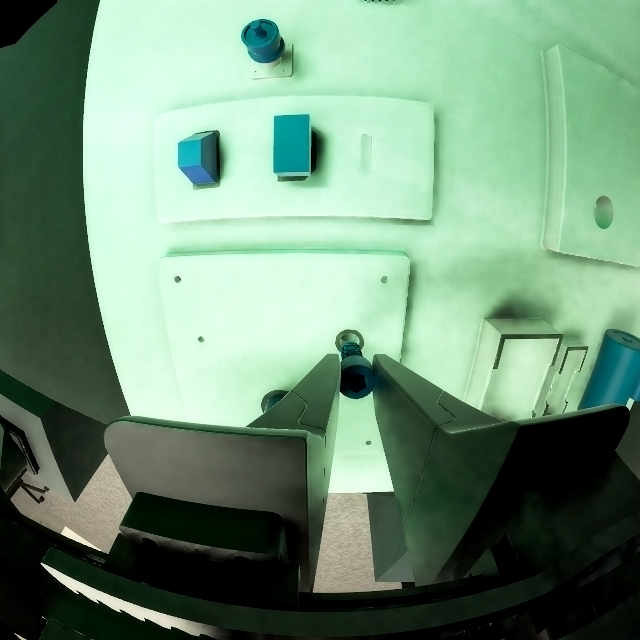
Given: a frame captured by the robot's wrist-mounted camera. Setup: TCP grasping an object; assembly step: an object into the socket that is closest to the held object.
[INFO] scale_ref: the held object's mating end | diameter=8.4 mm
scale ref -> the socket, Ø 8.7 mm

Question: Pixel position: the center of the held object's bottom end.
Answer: (350, 350)
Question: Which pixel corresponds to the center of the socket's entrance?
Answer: (349, 342)
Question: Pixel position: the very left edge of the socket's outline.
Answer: (339, 343)
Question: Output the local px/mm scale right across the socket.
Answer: 2.3
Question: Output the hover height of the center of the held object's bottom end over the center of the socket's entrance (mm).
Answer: 12.2
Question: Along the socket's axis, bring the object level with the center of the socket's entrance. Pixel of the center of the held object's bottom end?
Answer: (348, 338)
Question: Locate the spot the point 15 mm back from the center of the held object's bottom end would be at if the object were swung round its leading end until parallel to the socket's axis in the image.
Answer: (353, 369)
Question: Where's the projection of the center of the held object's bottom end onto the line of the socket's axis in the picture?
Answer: (351, 355)
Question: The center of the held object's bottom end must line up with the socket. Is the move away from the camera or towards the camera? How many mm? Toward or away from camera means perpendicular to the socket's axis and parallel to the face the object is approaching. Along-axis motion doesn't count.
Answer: 2.2 mm away
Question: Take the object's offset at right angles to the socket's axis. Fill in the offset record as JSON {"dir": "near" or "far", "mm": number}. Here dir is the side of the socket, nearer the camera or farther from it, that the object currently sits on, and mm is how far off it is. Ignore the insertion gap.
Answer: {"dir": "near", "mm": 2.2}
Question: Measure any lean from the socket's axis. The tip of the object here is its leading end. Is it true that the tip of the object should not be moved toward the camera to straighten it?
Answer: No
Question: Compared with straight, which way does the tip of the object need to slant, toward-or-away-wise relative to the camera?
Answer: Toward the camera
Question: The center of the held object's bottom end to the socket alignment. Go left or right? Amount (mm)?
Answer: 0.0 mm
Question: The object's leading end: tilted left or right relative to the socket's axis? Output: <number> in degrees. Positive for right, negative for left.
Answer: -0.7
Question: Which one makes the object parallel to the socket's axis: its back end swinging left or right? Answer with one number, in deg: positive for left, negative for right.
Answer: 0.7
